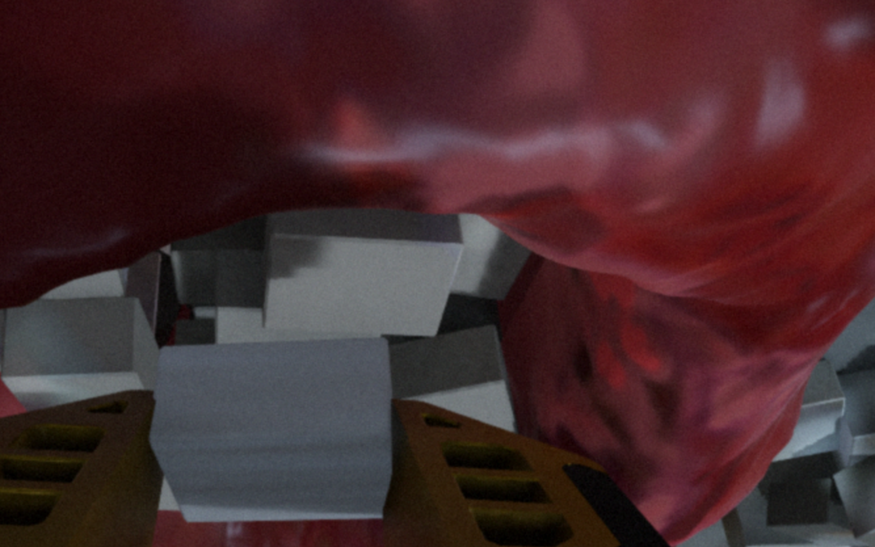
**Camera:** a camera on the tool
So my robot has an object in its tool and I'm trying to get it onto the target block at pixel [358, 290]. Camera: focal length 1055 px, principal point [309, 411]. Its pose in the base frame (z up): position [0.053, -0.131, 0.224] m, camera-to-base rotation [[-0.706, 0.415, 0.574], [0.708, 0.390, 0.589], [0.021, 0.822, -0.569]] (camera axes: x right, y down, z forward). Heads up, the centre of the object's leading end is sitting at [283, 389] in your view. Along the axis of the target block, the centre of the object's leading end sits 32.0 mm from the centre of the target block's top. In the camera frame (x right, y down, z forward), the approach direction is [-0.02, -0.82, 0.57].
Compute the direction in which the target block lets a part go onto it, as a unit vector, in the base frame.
[0.00, 0.00, -1.00]

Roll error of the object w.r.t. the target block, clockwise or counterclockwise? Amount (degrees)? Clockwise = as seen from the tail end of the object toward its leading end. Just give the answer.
counterclockwise, 12 degrees

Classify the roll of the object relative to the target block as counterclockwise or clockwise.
counterclockwise

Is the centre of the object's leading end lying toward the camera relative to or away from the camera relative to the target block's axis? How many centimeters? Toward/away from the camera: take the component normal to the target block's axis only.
toward, 1.28 cm

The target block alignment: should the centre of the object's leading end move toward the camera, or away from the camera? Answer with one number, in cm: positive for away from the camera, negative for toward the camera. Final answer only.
1.28

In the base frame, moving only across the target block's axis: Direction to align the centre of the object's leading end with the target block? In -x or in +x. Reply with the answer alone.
-x

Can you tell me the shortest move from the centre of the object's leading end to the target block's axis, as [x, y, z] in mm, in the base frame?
[-1.4, 18.8, 0.0]

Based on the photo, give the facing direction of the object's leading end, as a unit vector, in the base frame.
[-0.06, 0.02, -1.00]

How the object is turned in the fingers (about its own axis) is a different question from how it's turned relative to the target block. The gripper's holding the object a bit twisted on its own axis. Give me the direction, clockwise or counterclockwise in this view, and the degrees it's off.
Counterclockwise, 9°

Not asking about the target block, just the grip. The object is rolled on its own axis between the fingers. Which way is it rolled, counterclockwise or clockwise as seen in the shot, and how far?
Counterclockwise, 9°

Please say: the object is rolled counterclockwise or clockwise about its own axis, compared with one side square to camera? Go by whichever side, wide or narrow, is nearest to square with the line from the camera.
counterclockwise

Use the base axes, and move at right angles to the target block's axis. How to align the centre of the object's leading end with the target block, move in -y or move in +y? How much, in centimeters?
+y, 1.88 cm

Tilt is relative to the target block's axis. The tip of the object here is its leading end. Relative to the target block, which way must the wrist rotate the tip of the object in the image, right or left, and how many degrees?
Left, 3 degrees

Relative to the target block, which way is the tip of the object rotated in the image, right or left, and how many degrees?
Right, 3 degrees
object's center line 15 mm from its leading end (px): [278, 467]
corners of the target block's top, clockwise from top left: [270, 234], [466, 245], [436, 339], [260, 330]
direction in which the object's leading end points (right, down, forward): [0.04, -0.84, 0.55]
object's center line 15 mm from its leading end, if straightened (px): [284, 466]
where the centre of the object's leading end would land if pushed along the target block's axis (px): [282, 246]
